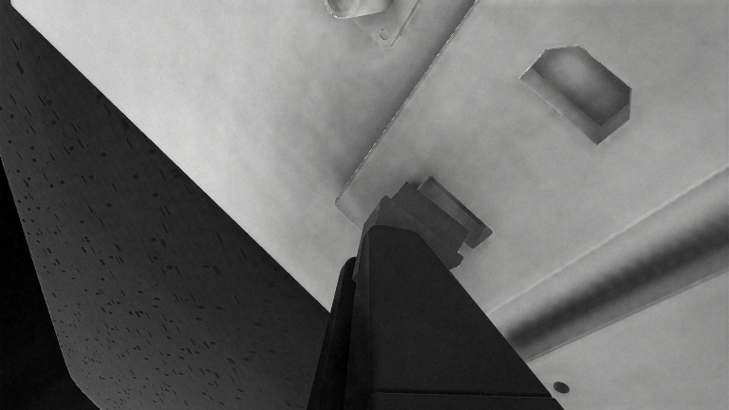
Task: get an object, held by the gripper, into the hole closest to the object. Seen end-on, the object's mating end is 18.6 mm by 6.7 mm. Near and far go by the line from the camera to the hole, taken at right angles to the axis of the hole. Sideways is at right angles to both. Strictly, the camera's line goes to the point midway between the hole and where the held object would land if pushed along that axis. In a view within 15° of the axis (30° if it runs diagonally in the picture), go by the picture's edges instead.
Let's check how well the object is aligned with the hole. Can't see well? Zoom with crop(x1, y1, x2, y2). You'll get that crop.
crop(340, 90, 540, 290)
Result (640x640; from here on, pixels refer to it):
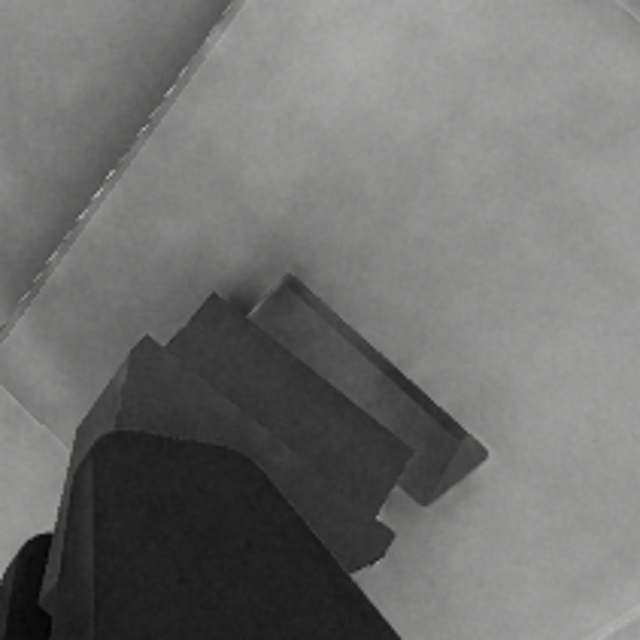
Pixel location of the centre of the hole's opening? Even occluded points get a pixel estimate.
[356, 391]
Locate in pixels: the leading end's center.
[290, 396]
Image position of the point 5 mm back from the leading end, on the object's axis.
[263, 434]
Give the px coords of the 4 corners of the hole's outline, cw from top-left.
[288, 271], [490, 453], [422, 508], [231, 334]
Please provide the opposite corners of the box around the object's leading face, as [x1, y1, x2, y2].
[174, 291, 415, 497]
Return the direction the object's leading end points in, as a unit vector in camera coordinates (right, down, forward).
[0.51, -0.53, 0.68]
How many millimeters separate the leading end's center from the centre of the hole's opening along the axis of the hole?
2 mm
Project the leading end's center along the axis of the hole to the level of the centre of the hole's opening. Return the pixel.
[299, 385]
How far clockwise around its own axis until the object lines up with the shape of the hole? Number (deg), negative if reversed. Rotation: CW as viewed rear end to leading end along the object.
3.1
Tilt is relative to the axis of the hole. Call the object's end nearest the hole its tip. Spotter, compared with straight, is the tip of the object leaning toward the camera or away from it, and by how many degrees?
Toward the camera, 6.3°
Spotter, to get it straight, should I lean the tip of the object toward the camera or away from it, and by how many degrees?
Away from the camera, 6.3°
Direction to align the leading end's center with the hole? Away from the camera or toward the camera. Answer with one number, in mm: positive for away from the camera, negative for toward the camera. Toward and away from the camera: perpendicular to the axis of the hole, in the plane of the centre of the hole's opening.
-3
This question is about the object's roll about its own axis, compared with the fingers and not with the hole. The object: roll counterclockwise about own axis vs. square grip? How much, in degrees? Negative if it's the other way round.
-0.8
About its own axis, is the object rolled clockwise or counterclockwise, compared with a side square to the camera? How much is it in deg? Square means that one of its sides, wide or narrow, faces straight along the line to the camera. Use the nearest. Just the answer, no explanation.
Clockwise, 4.1 degrees
